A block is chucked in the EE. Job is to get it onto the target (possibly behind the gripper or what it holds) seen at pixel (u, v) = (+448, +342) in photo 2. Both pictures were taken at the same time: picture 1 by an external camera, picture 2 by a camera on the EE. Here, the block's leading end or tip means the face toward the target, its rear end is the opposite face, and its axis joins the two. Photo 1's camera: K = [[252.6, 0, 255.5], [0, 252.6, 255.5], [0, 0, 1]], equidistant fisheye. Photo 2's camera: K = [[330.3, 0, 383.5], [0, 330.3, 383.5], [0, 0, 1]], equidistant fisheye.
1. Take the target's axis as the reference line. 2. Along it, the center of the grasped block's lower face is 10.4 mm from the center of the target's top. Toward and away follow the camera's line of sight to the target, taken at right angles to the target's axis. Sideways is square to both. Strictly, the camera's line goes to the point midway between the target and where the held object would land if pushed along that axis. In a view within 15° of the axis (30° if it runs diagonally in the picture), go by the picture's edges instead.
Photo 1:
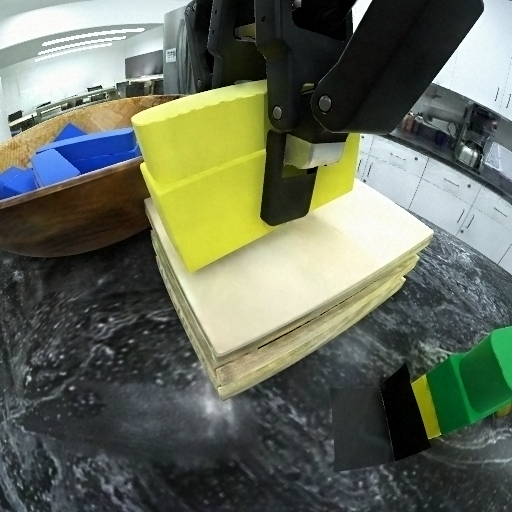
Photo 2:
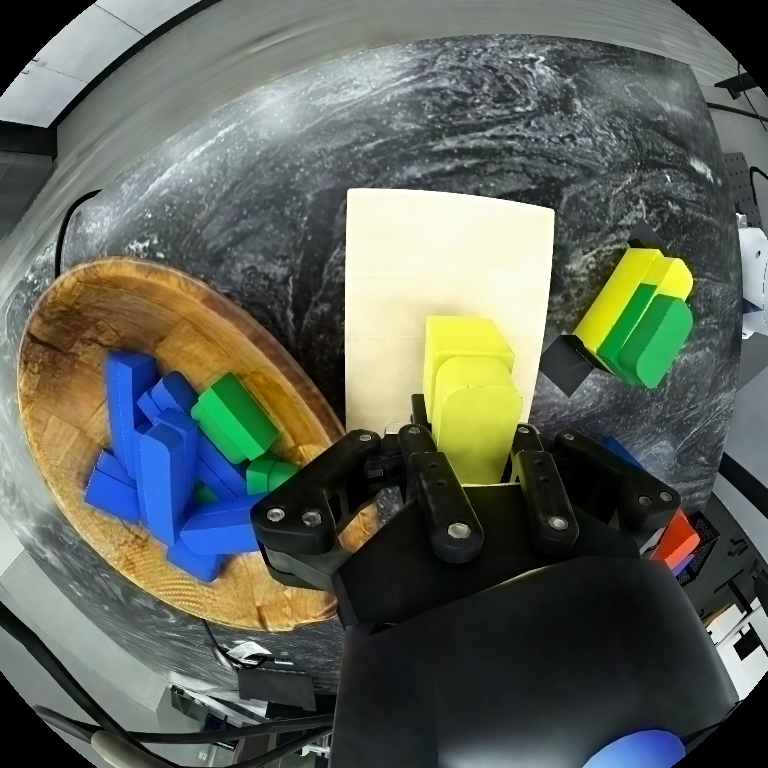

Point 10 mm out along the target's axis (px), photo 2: [451, 347]
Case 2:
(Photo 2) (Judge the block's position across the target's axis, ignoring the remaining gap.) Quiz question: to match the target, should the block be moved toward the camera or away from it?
Toward it
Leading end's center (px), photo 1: [265, 207]
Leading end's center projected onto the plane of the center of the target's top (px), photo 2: [448, 393]
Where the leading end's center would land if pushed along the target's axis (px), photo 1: [263, 225]
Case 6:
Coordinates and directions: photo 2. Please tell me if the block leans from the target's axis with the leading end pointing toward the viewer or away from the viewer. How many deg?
Toward, 9°
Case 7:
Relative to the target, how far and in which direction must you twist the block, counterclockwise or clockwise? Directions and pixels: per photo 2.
Twist it 2° clockwise.
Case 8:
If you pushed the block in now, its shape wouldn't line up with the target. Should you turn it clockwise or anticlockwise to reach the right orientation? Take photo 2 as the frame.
Turn it clockwise.
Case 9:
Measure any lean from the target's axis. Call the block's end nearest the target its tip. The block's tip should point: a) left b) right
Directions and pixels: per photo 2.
a
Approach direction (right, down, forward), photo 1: [-0.08, 0.74, 0.67]
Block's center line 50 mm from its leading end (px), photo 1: [257, 107]
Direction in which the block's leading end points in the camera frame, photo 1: [0.09, 0.67, 0.74]
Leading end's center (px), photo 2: [451, 400]
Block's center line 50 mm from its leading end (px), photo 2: [464, 468]
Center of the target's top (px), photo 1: [303, 210]
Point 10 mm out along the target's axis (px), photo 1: [306, 195]
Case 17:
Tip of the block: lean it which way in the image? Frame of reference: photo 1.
Left
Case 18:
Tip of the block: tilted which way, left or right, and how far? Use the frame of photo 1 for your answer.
8° to the right
